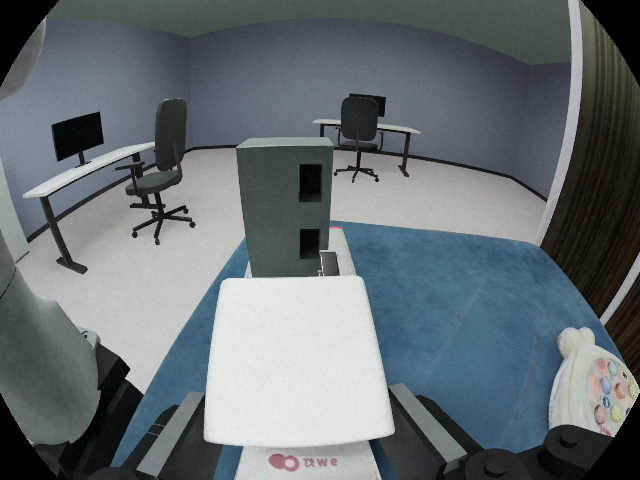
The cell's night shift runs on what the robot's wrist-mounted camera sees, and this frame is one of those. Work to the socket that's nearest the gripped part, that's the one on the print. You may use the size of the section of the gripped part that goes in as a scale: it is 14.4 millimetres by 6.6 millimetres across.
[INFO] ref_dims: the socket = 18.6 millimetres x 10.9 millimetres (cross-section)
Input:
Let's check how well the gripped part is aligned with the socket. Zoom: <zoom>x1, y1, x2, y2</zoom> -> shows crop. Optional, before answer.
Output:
<zoom>170, 130, 460, 420</zoom>
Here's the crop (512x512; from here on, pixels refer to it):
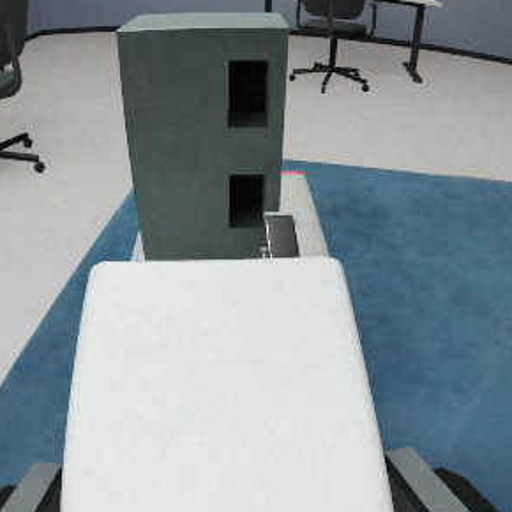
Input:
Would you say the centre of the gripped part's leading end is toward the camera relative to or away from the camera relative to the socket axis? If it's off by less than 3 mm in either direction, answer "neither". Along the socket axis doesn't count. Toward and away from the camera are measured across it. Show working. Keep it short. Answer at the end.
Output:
Leading end at (275, 231), socket at (246, 202)
Gap along the axis ≈ 26.1 mm
Pushed straight in, it lands at (268, 176)
Its miss has a component of 23.7 px toward the camera
Scale that way ≈ 2.94 px/mm
Offset = 23.7 / 2.94 = 8.1 mm
Answer: Toward
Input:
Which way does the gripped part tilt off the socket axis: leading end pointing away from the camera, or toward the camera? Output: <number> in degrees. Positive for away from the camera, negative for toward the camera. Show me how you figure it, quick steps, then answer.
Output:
Leading end at (275, 231)
50 mm back along its center line: (303, 446)
If it were straight, that would be at (299, 424)
The difference has a component of 30.1 px away from the camera
At about 2.56 px/mm, that's 30.1 / 2.56 = 11.8 mm
Its rear end leans asin(11.8 / 50) = 14° that way, so its leading end points toward the camera
Answer: -14
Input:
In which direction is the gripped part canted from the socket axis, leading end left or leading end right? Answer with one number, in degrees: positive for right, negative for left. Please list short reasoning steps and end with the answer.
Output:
Leading end at (275, 231)
50 mm back along its center line: (303, 446)
If it were straight, that would be at (299, 424)
The difference has a component of 5.4 px right
At about 6.14 px/mm, that's 5.4 / 6.14 = 0.9 mm
Its rear end leans asin(0.9 / 50) = 1° that way, so its leading end points left
Answer: -1
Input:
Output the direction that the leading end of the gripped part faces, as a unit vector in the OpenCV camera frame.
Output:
[-0.09, -0.71, 0.70]
